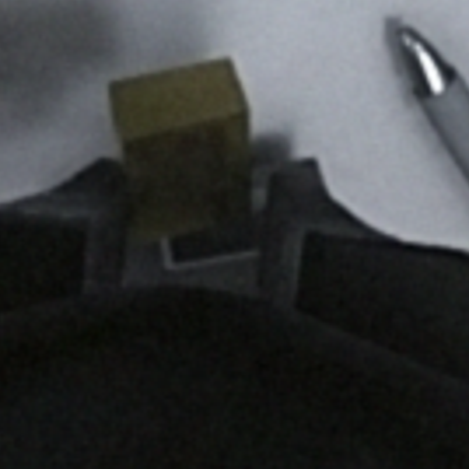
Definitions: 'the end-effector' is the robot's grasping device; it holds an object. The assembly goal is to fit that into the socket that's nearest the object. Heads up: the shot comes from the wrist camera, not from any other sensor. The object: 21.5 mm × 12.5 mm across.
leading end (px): (186, 205)
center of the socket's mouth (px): (225, 225)
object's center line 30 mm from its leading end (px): (179, 104)
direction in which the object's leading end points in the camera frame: [0.03, 0.68, 0.73]
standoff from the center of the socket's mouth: 18 mm
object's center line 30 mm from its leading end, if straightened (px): (178, 82)
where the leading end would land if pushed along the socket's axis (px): (190, 268)
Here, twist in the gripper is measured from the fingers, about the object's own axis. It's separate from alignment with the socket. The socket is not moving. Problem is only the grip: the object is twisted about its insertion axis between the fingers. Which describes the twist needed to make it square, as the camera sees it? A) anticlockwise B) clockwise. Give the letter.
B
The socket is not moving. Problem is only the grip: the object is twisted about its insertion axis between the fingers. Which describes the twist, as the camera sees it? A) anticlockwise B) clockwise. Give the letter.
A
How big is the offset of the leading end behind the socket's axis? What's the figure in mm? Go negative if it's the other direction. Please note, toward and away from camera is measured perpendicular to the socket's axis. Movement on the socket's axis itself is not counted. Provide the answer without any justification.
-10
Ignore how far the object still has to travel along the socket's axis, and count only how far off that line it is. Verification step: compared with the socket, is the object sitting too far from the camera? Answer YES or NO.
NO
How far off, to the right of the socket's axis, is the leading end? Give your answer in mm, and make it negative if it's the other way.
-7
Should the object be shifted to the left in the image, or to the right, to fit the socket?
It should be shifted to the right.
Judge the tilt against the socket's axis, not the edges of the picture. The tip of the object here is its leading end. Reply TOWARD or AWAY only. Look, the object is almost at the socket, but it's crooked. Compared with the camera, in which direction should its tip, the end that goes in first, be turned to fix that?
TOWARD
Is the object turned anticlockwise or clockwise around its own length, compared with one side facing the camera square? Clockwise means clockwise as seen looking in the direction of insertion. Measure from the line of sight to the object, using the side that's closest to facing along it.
anticlockwise
